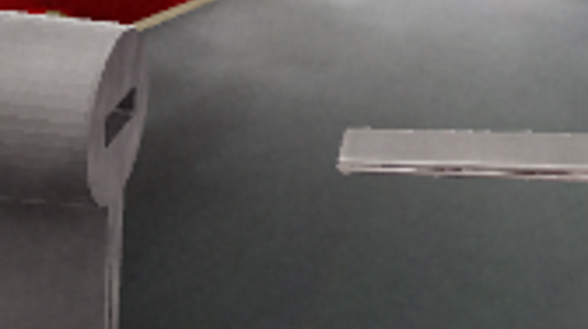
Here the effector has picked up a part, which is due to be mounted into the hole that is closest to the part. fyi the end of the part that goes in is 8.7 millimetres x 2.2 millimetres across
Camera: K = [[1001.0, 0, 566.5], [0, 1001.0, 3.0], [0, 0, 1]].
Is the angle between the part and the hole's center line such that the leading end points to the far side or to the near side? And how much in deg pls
far side, 2°

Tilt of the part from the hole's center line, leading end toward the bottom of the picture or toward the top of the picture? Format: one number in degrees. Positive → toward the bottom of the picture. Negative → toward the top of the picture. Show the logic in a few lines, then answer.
Leading end at (341, 149)
30 mm back along its center line: (560, 157)
If it were straight, that would be at (558, 172)
The difference has a component of 14.7 px toward the top of the picture
At about 7.24 px/mm, that's 14.7 / 7.24 = 2.0 mm
Its tail end leans asin(2.0 / 30) = 4° that way, so its leading end points toward the bottom of the picture
Final answer: 4

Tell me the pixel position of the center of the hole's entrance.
(120, 116)

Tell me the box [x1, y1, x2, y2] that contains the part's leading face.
[337, 127, 345, 173]

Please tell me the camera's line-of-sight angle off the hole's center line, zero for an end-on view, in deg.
74°

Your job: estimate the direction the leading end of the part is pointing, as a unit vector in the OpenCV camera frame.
[-0.99, -0.05, -0.10]

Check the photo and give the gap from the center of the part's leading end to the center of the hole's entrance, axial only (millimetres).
28.9 mm

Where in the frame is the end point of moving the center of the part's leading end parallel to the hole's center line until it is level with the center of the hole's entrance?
(121, 127)
